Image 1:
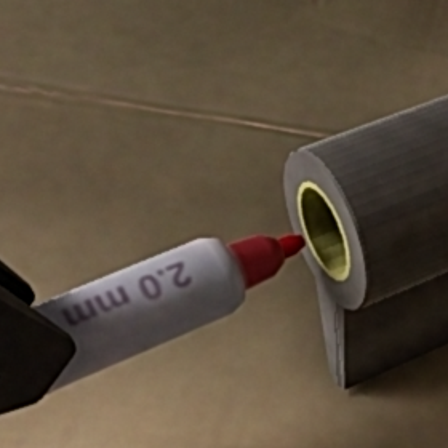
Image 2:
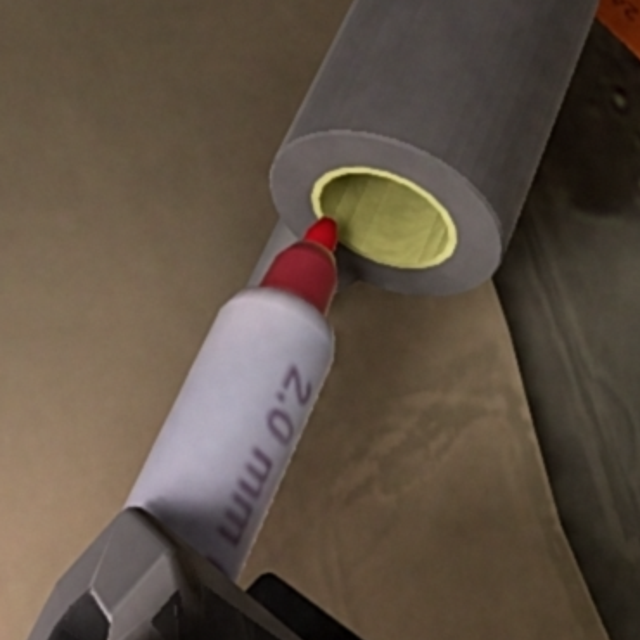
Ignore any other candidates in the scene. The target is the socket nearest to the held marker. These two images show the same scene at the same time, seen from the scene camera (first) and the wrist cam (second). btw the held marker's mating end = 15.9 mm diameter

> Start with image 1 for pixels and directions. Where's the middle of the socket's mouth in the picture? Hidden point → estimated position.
(323, 231)
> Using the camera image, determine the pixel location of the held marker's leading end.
(304, 239)
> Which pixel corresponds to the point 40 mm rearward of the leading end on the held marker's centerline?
(119, 316)
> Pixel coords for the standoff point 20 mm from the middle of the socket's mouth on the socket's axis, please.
(230, 268)
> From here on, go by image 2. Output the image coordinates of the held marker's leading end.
(329, 220)
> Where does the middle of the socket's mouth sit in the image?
(383, 219)
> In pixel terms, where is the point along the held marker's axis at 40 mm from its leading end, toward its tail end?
(215, 468)
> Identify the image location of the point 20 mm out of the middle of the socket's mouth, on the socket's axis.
(331, 336)
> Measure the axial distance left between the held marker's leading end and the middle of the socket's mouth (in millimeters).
2 mm
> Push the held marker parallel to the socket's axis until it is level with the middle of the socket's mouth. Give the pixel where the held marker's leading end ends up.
(333, 211)
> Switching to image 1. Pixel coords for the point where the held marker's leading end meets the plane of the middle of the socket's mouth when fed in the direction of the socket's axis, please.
(311, 236)
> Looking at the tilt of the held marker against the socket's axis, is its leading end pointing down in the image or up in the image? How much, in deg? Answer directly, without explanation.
Up, 1 deg
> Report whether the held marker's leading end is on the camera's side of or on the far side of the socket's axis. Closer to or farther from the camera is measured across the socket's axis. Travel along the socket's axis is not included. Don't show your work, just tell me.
Far side
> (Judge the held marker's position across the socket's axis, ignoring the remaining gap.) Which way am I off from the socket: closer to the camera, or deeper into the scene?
Deeper into the scene.
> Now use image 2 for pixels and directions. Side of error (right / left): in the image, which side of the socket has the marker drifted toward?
Left
